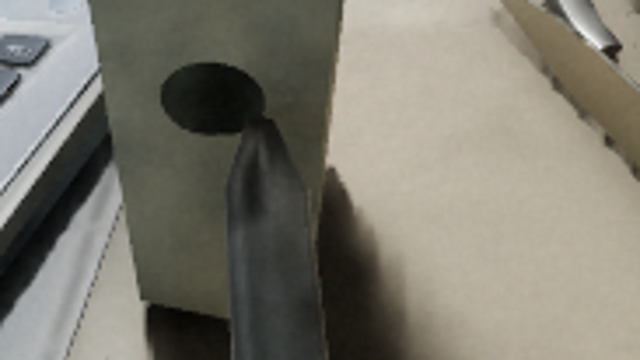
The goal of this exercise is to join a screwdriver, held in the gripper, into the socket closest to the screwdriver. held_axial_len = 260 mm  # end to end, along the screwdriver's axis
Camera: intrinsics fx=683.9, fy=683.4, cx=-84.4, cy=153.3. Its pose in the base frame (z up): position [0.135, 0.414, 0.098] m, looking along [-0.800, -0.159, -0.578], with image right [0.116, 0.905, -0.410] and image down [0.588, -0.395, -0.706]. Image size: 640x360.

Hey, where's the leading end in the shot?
(258, 115)
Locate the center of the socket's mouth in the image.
(210, 101)
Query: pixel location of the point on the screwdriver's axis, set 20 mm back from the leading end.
(273, 299)
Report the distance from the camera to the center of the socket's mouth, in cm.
8.2 cm
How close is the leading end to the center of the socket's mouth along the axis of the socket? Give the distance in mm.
0.9 mm
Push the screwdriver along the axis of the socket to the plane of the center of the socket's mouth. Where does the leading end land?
(260, 110)
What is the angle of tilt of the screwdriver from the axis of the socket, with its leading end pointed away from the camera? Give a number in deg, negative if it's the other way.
-15
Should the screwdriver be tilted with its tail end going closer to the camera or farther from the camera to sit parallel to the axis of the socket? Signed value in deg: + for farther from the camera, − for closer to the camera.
-15
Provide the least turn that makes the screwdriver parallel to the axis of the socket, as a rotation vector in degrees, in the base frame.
[-11, -15, -9]
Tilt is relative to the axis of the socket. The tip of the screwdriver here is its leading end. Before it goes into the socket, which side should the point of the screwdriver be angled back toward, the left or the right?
It should be angled back toward the right.
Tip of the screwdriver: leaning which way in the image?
Left
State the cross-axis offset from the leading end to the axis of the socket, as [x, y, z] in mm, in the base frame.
[-2.8, -3.9, 1.5]
